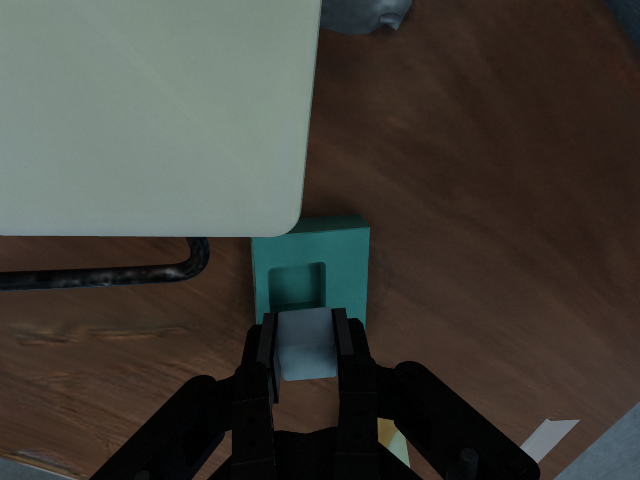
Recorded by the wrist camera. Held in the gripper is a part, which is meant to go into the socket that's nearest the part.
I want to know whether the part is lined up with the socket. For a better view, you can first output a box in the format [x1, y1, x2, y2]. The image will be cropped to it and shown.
[200, 240, 350, 390]
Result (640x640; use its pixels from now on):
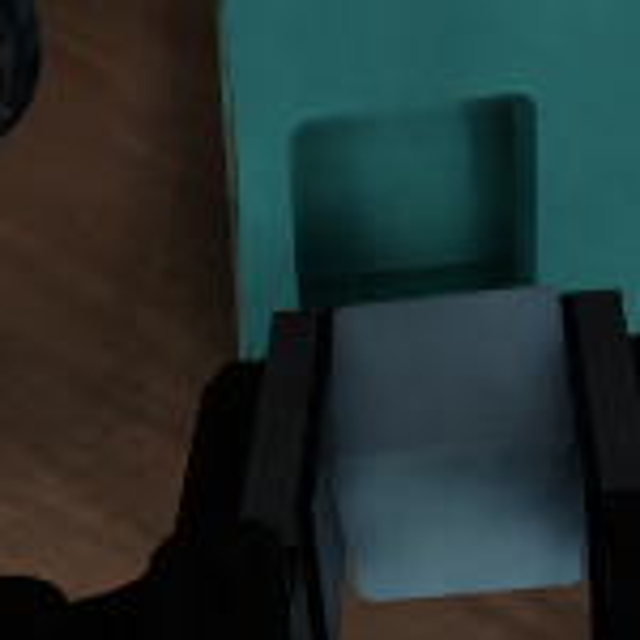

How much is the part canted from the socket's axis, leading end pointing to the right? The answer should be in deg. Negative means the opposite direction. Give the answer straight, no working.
12

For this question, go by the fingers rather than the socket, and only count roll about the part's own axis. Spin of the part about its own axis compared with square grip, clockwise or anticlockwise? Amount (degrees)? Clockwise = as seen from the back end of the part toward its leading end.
1° anticlockwise

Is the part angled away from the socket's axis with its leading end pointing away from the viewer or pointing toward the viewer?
toward

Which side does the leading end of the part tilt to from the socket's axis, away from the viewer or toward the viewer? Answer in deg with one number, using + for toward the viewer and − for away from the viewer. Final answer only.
13

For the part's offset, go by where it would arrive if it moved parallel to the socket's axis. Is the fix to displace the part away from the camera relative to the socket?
No

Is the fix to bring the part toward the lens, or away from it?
Toward the lens, 2.7 mm.

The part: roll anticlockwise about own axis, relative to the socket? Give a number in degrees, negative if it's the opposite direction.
5

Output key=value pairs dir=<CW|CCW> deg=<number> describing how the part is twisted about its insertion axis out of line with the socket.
dir=CCW deg=5

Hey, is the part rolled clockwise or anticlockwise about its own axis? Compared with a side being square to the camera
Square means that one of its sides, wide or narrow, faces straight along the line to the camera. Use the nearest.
anticlockwise
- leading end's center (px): x=451, y=364
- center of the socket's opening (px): x=416, y=218
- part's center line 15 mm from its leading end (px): x=455, y=476
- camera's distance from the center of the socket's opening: 24.7 cm
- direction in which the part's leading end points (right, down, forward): [-0.05, -0.64, 0.76]
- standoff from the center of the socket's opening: 26.9 mm
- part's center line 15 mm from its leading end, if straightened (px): x=477, y=446
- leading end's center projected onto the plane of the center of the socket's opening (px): x=412, y=239
